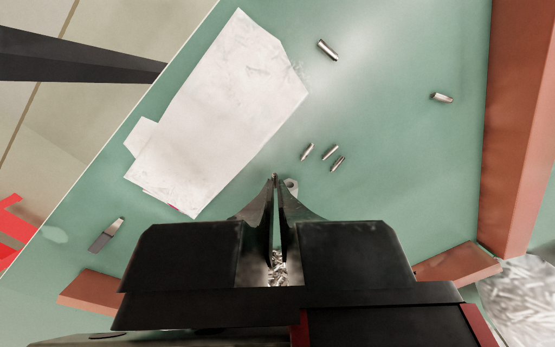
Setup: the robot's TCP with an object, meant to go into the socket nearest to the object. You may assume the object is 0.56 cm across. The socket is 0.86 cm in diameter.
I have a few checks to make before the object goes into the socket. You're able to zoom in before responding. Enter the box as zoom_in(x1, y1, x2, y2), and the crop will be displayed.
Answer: zoom_in(240, 140, 340, 240)
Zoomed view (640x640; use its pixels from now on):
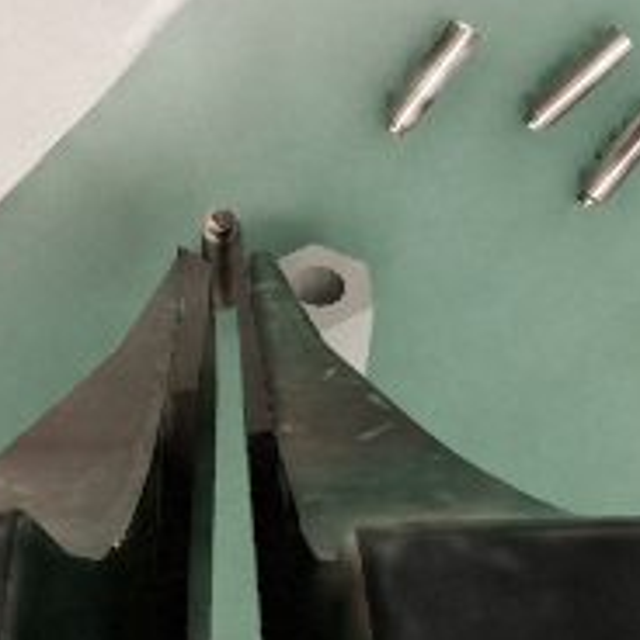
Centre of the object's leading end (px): (223, 294)
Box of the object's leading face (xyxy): [204, 277, 242, 311]
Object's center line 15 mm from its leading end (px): (221, 241)
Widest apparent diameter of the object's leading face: 39 px
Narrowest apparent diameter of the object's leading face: 34 px
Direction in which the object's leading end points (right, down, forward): [0.00, 0.53, 0.85]
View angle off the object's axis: 28 degrees
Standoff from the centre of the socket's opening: 10.6 mm
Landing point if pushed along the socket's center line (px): (223, 341)
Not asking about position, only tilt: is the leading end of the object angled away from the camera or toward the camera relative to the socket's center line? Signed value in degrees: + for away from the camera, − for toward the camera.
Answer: +14
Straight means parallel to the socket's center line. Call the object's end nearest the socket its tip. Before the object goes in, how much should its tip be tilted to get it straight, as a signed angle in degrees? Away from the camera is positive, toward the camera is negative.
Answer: -14°
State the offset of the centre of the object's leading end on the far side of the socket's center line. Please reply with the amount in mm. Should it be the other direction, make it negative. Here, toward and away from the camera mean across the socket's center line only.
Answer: -11.9
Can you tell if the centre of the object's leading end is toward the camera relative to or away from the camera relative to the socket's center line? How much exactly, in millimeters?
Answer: 11.9 mm toward
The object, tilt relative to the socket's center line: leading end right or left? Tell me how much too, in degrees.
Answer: 0 degrees
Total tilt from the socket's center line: 14 degrees
